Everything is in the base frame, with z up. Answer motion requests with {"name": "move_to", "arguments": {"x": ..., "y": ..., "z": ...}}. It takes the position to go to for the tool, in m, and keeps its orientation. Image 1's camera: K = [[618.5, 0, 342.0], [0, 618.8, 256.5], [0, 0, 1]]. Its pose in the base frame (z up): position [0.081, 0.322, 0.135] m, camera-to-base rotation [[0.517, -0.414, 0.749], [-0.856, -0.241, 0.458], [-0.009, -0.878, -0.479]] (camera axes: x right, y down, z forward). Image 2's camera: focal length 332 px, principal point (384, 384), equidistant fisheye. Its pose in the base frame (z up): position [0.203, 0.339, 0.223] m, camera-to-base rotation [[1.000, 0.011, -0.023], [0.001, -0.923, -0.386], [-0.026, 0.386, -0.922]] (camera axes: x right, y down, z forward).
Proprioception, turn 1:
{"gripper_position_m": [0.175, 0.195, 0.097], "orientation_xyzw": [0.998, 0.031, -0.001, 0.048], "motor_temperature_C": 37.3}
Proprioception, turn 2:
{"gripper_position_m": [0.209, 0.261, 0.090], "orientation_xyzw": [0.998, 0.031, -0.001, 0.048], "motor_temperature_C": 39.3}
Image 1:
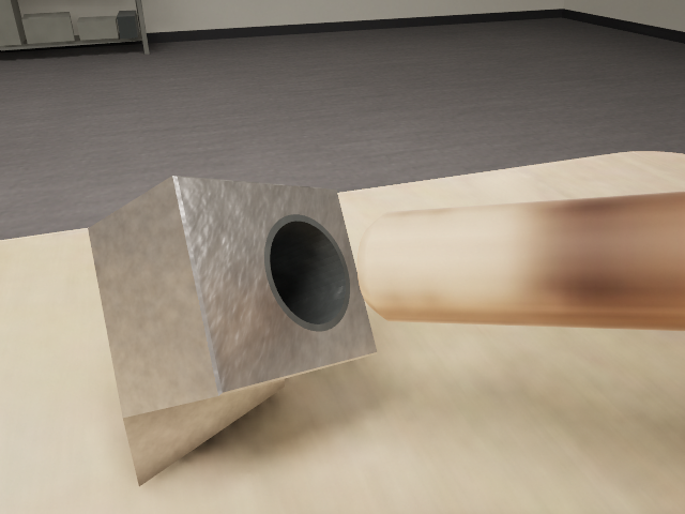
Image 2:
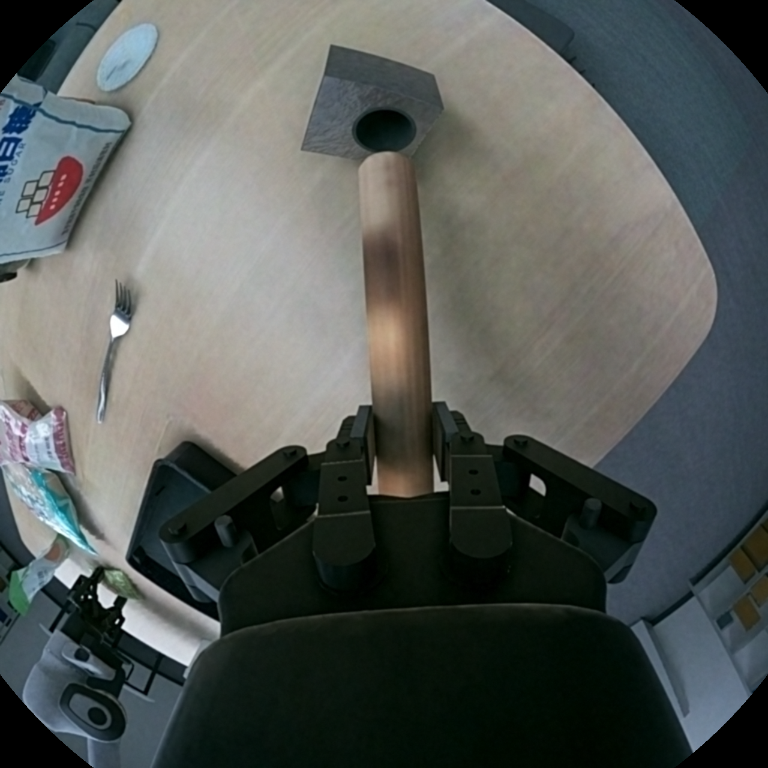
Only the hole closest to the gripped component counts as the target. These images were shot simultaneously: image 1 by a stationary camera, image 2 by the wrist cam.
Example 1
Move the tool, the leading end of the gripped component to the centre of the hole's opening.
{"name": "move_to", "arguments": {"x": 0.208, "y": 0.281, "z": 0.083}}

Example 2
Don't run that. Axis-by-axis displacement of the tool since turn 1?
[0.034, 0.066, -0.007]

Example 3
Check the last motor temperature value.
39.3 C

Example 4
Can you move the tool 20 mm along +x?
{"name": "move_to", "arguments": {"x": 0.229, "y": 0.261, "z": 0.090}}
